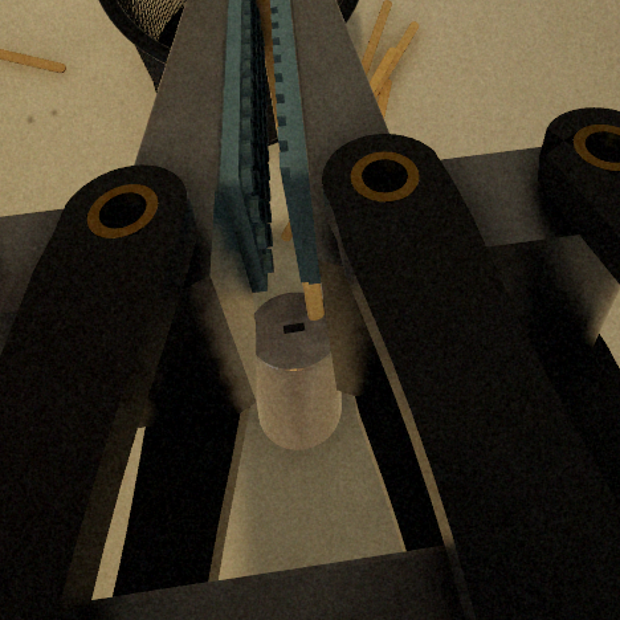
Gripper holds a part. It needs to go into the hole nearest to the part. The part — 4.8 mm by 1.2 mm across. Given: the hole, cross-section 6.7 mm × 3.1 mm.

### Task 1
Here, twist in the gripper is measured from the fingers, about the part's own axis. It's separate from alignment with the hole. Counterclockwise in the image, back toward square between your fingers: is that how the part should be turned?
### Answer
No
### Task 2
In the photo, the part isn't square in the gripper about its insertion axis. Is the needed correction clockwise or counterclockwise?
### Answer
Clockwise
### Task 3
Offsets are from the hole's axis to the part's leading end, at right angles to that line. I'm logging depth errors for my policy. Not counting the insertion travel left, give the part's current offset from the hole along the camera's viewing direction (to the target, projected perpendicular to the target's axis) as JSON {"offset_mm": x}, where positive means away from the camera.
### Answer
{"offset_mm": -7.0}
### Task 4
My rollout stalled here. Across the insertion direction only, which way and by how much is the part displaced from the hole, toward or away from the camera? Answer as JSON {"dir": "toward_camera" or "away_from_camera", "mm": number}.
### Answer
{"dir": "toward_camera", "mm": 7.0}
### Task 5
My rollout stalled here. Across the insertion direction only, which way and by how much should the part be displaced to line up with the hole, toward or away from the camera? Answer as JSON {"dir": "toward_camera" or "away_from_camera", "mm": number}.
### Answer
{"dir": "away_from_camera", "mm": 7.0}
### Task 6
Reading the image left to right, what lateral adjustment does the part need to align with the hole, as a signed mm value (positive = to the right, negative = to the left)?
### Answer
-7.0 mm
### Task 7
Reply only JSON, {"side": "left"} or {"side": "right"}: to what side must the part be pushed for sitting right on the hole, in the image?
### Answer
{"side": "left"}
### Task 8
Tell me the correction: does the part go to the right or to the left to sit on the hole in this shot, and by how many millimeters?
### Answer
To the left, 7.0 millimeters
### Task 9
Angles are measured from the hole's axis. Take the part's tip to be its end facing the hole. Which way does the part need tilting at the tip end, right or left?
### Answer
Left
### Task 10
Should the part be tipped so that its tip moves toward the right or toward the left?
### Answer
Its tip should move toward the left.
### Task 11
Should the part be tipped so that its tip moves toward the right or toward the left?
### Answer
Its tip should move toward the left.
